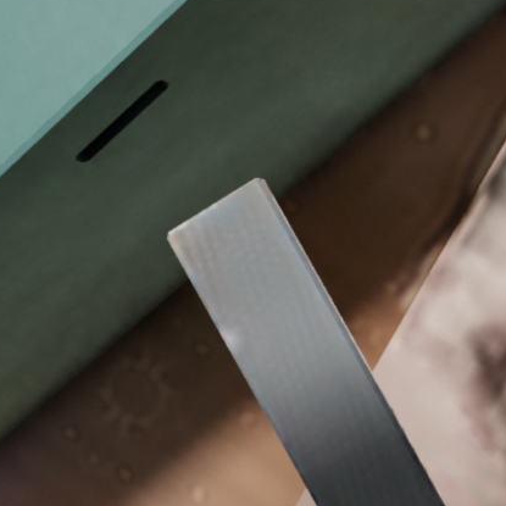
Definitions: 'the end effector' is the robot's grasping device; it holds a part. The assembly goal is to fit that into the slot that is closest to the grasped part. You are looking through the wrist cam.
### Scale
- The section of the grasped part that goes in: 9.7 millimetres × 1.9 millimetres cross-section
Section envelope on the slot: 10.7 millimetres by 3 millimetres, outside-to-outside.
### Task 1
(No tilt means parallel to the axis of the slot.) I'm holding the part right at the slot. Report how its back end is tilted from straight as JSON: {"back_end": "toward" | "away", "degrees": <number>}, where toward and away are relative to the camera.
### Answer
{"back_end": "away", "degrees": 8}
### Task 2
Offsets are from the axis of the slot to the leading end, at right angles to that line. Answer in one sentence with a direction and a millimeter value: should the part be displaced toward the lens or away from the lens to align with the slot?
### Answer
It should be displaced 3.4 mm away from the lens.
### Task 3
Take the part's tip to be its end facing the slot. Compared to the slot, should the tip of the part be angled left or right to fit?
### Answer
Left.
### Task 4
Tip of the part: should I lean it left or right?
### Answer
Left.
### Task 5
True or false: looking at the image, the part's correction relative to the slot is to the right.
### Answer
False
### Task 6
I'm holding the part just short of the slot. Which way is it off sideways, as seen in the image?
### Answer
Right.
